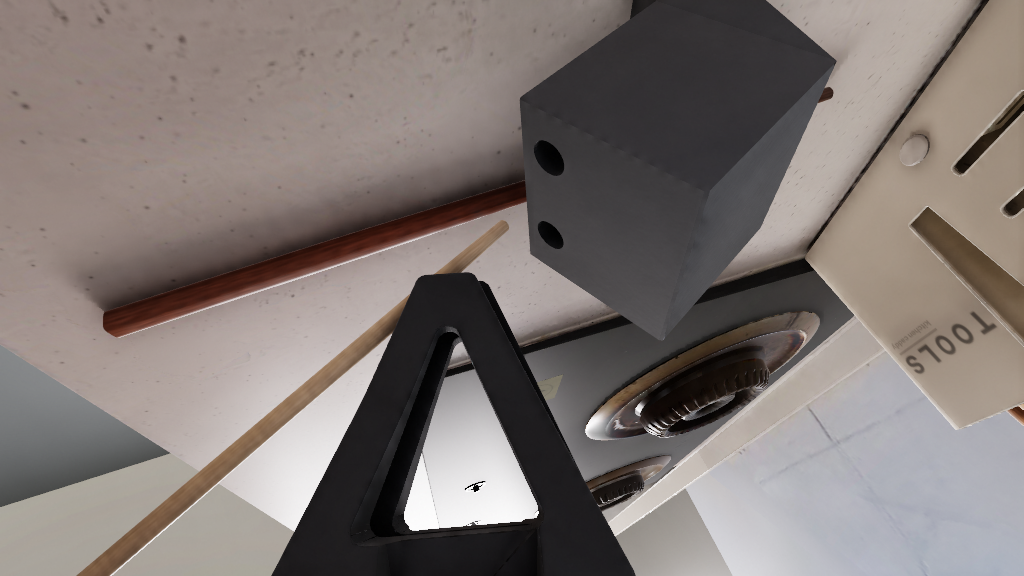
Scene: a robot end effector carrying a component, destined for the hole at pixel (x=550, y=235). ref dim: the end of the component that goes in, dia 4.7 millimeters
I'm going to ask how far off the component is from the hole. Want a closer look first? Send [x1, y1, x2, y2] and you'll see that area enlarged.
[420, 140, 600, 320]
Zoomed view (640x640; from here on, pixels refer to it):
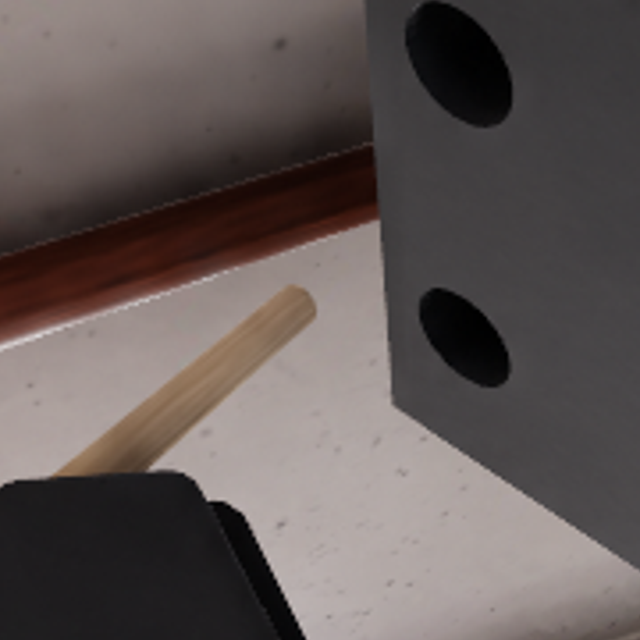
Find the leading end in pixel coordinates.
(306,297)
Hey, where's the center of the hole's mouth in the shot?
(463,338)
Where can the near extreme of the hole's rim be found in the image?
(488,319)
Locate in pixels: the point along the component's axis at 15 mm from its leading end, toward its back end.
(159,422)
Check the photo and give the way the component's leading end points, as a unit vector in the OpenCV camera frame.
[0.72, -0.65, 0.25]
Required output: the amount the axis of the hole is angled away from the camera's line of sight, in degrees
60 degrees
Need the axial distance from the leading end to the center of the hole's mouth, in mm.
4.6 mm
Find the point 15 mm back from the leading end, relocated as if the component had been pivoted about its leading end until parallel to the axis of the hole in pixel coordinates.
(164,415)
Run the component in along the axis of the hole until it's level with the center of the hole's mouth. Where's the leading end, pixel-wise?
(347,263)
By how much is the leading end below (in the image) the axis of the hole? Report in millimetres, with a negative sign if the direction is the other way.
-10.0
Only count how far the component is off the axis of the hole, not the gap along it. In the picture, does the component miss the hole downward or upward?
It misses upward in the picture.
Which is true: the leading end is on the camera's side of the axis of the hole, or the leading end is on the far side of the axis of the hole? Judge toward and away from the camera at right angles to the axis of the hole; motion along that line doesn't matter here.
far side
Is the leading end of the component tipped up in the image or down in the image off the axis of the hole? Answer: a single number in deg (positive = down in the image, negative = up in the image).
0
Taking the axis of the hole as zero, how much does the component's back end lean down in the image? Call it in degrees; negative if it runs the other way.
0
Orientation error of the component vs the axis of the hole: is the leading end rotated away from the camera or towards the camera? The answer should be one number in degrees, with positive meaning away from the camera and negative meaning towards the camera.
-8
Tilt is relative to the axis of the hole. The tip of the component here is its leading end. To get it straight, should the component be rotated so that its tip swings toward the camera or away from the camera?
Away from the camera
